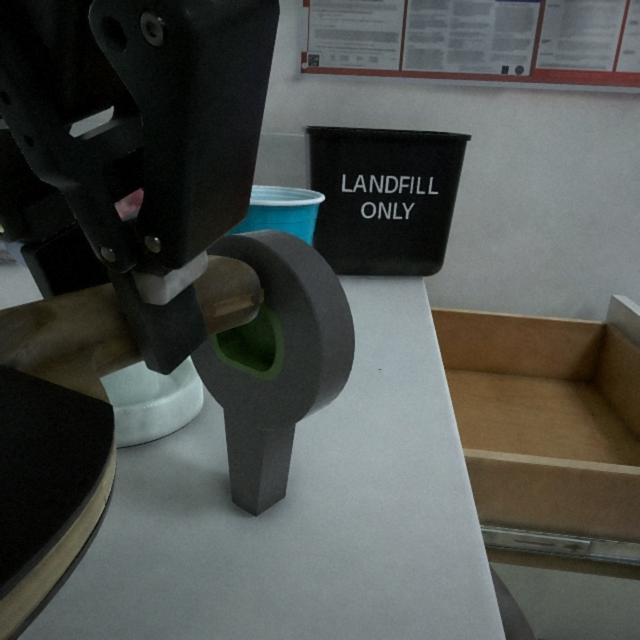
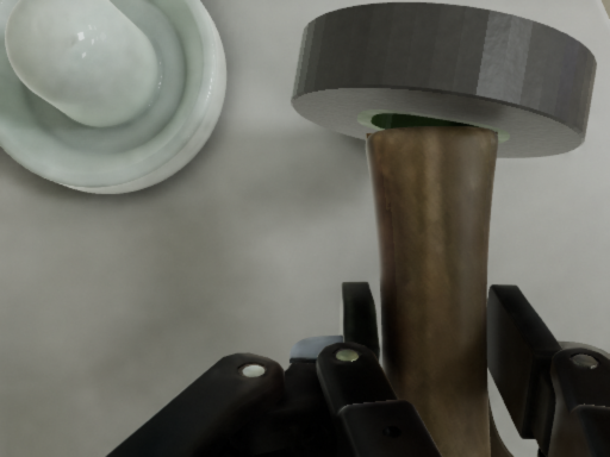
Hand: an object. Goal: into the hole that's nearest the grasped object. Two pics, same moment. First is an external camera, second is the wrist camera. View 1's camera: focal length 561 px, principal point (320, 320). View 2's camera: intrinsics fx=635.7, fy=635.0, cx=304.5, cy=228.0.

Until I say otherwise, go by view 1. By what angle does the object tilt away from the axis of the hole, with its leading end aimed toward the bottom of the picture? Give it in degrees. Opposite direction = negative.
-3.6

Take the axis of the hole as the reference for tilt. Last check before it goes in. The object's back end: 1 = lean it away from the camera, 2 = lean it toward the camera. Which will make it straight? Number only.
1

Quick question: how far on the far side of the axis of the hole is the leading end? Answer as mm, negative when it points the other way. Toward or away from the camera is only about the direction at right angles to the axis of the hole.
-6

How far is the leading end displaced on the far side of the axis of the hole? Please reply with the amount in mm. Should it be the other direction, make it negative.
-6

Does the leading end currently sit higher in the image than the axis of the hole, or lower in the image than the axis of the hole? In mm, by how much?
20 mm higher

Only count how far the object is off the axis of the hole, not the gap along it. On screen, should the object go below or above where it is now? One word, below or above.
below
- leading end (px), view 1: (228, 288)
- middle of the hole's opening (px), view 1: (244, 336)
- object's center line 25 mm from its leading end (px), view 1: (186, 302)
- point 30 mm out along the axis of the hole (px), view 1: (185, 356)
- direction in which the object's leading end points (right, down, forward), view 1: [0.47, -0.26, 0.84]
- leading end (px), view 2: (430, 133)
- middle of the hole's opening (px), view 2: (430, 128)
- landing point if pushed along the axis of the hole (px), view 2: (433, 112)
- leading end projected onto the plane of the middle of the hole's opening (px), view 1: (239, 285)

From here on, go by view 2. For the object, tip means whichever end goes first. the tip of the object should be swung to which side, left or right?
right

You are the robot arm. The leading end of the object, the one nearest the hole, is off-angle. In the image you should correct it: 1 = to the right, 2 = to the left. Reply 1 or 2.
1
